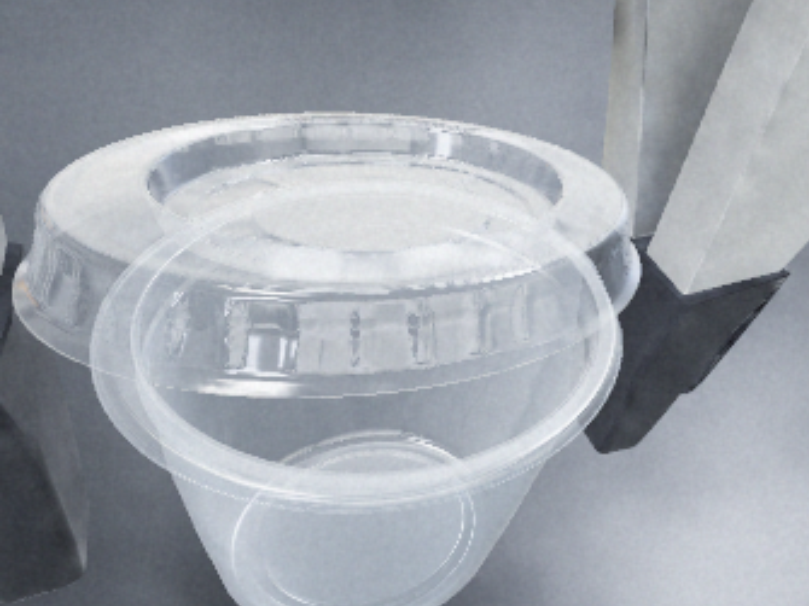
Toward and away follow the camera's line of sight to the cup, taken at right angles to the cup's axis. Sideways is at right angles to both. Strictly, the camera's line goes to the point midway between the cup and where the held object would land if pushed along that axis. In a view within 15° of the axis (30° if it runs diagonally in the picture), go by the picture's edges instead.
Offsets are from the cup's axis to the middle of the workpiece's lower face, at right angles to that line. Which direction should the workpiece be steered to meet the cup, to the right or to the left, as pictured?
It should be steered to the right.
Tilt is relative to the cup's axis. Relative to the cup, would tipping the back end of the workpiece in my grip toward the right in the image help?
Yes
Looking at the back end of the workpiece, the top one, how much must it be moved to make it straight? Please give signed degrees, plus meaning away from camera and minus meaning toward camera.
-16°
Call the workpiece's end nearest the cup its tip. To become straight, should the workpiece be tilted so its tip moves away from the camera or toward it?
It should be tilted so its tip moves away from the camera.
